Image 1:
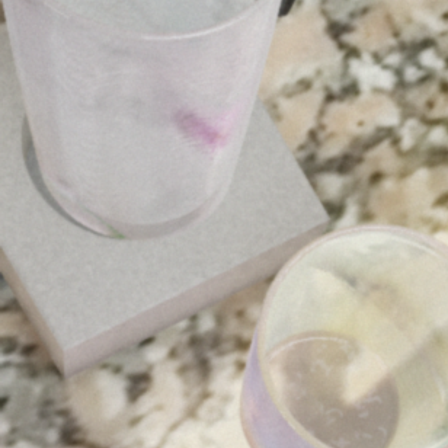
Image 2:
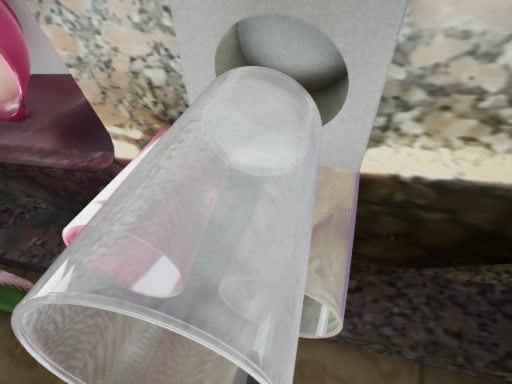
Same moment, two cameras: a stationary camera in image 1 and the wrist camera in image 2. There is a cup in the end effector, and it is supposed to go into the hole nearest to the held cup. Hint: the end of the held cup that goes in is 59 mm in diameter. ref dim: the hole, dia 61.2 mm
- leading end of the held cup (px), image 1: [137, 160]
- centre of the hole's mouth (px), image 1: [127, 144]
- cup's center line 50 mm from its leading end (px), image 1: [140, 66]
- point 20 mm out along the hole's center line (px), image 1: [129, 121]
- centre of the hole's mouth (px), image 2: [278, 81]
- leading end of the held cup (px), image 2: [260, 123]
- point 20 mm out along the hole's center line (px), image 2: [265, 109]
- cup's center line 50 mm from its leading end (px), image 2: [226, 200]
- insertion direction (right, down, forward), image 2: [0.30, -0.75, 0.58]
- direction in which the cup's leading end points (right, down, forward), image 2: [0.24, -0.66, 0.71]
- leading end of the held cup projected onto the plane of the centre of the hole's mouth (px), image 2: [271, 99]
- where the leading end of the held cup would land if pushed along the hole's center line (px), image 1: [135, 179]

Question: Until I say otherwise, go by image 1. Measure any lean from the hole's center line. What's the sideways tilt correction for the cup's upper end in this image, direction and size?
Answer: Right, 2°

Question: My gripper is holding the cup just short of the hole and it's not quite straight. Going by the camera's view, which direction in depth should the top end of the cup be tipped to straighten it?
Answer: Toward the camera

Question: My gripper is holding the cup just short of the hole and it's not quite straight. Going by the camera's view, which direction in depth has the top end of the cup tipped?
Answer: Away from the camera

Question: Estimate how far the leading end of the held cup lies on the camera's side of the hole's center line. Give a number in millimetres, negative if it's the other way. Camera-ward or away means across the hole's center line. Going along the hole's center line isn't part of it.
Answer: 10.8

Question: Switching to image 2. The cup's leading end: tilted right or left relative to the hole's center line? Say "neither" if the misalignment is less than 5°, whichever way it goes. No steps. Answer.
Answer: neither
